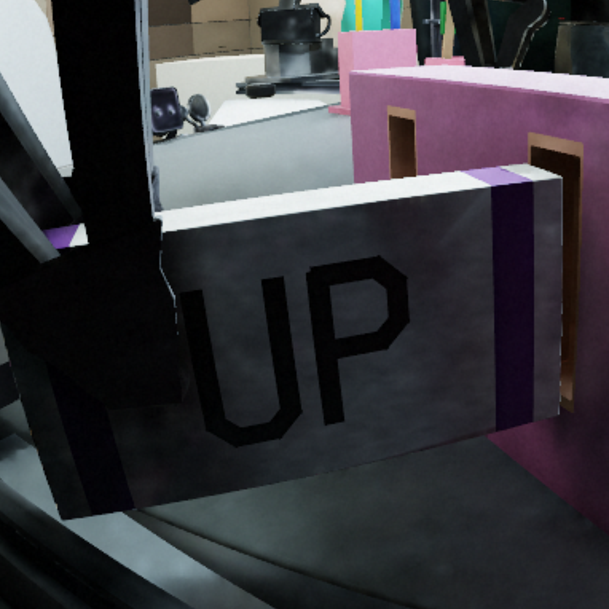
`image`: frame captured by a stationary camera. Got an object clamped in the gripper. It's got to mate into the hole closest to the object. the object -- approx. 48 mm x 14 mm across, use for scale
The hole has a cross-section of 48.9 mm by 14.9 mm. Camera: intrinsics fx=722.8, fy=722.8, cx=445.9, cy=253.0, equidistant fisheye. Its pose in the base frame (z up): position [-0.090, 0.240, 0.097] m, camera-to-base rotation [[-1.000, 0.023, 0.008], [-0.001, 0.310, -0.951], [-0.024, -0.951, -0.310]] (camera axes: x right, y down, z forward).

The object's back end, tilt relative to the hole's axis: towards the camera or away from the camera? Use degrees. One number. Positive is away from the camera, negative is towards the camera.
8
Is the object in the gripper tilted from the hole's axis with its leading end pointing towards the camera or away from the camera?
Towards
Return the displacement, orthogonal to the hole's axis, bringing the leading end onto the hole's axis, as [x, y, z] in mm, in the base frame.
[0.3, -0.5, 2.8]
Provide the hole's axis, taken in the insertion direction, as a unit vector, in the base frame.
[-0.87, -0.50, 0.00]
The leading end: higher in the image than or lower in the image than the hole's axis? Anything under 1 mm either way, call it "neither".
Lower
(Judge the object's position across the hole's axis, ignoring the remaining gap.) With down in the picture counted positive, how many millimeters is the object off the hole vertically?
2.7 mm
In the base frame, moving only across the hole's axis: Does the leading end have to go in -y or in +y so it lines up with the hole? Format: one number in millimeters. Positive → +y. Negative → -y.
-0.5
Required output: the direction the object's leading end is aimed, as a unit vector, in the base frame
[-0.93, -0.36, 0.02]
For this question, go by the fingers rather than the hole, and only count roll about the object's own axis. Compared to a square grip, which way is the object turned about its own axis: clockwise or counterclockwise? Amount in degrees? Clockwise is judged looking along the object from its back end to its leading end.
0°
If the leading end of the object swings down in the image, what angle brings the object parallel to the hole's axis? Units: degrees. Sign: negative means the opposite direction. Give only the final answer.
-3
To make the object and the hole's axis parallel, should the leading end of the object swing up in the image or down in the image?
Up
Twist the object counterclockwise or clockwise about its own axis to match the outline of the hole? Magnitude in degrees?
0°
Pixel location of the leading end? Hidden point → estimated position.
(544, 292)
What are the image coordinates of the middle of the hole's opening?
(552, 275)
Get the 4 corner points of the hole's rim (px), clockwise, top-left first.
(530, 145), (580, 156), (571, 401), (527, 373)
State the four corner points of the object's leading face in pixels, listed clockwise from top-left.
(526, 163), (563, 176), (560, 416), (527, 386)
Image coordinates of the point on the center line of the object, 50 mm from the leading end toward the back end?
(285, 340)
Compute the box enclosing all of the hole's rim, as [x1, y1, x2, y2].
[527, 145, 580, 401]
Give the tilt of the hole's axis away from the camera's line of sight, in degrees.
54°
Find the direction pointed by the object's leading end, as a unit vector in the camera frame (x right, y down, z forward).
[0.93, -0.15, 0.33]
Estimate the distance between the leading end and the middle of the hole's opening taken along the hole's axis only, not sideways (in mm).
2.3 mm
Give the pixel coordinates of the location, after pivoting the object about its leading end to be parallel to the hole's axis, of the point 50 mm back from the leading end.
(296, 353)
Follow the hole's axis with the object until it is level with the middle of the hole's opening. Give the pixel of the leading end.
(553, 289)
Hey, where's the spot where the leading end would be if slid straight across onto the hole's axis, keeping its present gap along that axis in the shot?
(543, 277)
